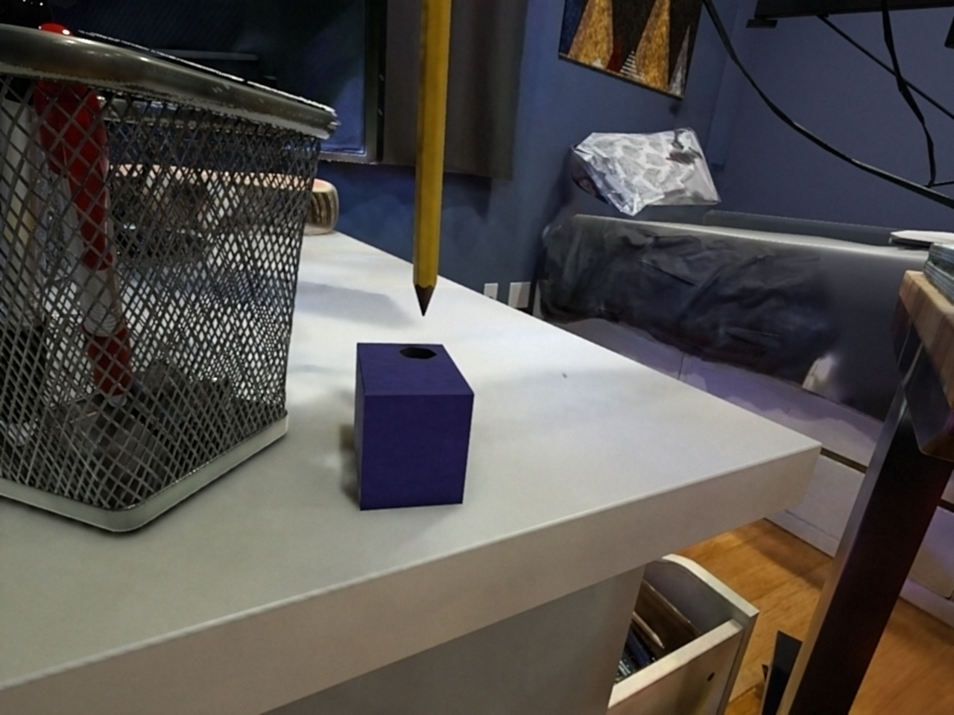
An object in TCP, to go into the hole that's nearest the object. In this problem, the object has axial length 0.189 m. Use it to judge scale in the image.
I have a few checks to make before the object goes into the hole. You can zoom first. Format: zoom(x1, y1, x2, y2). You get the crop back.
zoom(360, 210, 530, 380)
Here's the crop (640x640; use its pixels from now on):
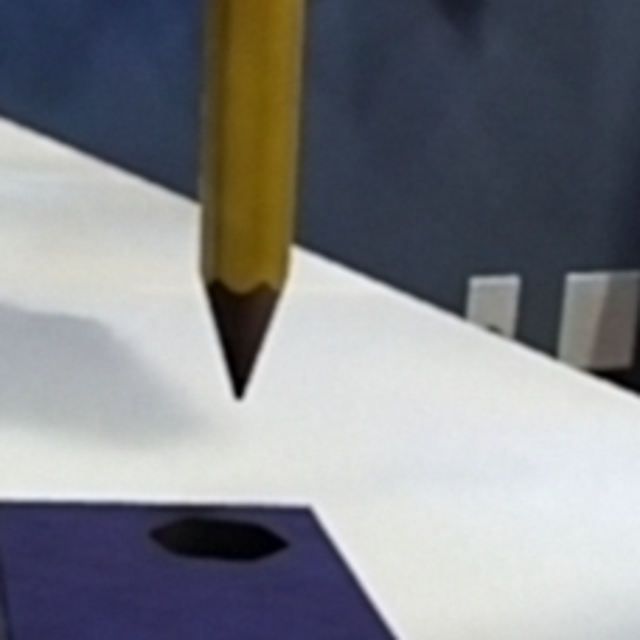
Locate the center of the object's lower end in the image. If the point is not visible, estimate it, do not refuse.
[238, 400]
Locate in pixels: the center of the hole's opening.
[218, 539]
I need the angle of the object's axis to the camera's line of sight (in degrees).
74
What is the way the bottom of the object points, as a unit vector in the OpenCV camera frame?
[-0.08, 0.94, 0.34]
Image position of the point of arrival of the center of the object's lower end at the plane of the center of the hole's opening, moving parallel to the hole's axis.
[229, 526]
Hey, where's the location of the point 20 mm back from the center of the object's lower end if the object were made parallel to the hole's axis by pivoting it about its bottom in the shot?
[254, 180]
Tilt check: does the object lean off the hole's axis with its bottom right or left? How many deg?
2° right
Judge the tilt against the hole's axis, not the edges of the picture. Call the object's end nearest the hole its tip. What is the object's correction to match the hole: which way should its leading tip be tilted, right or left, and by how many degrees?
Left, 2 degrees
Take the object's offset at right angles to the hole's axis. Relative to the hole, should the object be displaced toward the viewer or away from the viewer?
Toward the viewer
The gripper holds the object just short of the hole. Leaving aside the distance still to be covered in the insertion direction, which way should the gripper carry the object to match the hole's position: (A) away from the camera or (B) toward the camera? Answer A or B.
B
